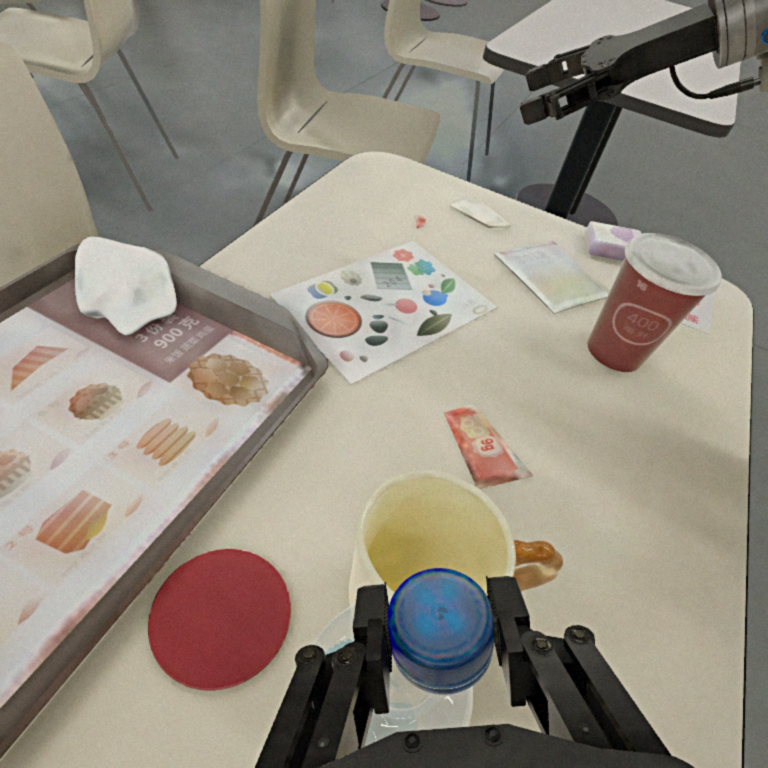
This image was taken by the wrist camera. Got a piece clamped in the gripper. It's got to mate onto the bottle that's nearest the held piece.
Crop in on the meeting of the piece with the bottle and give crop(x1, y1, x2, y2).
crop(360, 500, 580, 720)
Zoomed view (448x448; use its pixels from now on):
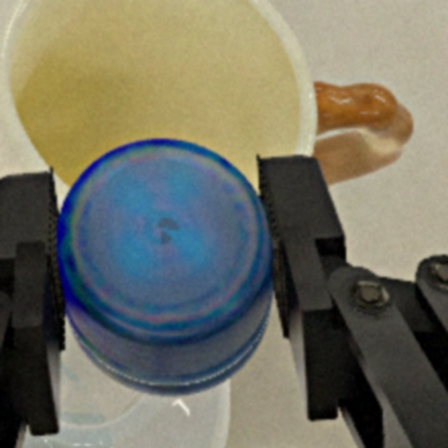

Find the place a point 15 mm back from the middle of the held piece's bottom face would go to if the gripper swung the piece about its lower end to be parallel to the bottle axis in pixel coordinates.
[190, 254]

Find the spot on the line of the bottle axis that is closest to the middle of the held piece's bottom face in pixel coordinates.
[113, 285]

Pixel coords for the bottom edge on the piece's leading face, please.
[173, 398]

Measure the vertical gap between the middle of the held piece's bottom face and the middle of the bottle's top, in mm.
10 mm

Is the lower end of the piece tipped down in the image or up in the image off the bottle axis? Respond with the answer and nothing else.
down

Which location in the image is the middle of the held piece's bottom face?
[166, 288]

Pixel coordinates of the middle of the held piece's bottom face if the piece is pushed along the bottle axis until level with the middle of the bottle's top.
[151, 308]

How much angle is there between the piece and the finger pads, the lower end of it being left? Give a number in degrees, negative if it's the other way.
0

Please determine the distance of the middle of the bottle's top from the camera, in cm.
19.6 cm

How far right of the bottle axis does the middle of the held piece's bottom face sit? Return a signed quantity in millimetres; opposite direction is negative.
8

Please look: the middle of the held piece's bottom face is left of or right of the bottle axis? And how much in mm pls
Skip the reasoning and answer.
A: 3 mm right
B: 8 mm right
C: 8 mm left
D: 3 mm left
B

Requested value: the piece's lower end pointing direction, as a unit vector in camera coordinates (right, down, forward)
[0.10, 0.78, 0.62]

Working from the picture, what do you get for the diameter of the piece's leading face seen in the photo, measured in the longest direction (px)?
211 px

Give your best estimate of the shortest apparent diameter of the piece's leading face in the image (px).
203 px

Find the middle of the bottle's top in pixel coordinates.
[101, 306]

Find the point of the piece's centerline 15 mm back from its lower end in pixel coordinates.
[162, 236]

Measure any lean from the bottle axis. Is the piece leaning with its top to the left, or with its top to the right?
Top to the left

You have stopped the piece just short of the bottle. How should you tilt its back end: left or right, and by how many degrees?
Right, 14°

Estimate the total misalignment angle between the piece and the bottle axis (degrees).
17°
